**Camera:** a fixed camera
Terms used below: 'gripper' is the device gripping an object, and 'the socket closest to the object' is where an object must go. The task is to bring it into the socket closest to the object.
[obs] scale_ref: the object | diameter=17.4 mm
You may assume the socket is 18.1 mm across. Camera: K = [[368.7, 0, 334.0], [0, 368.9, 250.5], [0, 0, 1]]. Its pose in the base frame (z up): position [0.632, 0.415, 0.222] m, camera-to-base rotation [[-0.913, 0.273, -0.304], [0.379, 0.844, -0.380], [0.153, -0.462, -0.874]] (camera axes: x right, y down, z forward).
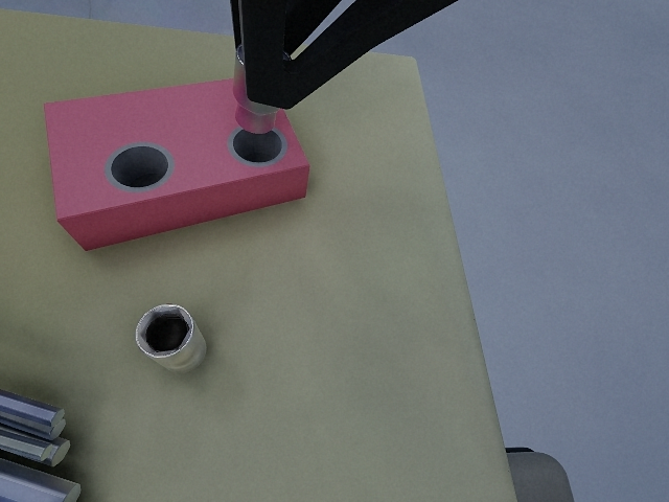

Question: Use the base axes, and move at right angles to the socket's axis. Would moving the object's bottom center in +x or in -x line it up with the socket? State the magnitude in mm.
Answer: 0.5 mm +x
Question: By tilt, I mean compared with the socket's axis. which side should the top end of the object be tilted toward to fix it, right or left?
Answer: left
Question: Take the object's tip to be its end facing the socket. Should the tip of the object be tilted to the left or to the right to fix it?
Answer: The tip should be tilted to the right.
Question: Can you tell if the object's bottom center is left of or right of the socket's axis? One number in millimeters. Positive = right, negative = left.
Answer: -0.5
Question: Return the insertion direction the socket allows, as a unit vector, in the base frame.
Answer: [0.00, 0.00, -1.00]
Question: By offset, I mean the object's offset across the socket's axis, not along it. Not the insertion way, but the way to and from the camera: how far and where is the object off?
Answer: 4.0 mm too far from the camera
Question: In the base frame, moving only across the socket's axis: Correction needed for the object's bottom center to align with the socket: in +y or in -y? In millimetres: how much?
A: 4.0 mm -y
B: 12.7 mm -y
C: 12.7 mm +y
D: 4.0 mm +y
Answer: D
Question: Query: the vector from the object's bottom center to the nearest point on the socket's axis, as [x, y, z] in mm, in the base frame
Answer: [0.5, 4.0, 0.0]
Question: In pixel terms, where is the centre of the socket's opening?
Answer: (257, 143)
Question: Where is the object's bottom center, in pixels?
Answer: (255, 119)
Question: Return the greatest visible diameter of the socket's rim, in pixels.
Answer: 49
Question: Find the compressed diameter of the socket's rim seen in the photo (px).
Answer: 36
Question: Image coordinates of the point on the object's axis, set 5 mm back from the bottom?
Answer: (257, 108)
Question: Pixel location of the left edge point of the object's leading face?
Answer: (234, 116)
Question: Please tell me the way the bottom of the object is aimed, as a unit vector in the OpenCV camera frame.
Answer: [-0.30, 0.47, 0.83]
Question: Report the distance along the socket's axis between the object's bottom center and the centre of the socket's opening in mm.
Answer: 8.3 mm
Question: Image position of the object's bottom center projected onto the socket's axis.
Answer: (257, 127)
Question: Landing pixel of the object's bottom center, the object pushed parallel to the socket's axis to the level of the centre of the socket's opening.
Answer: (256, 135)
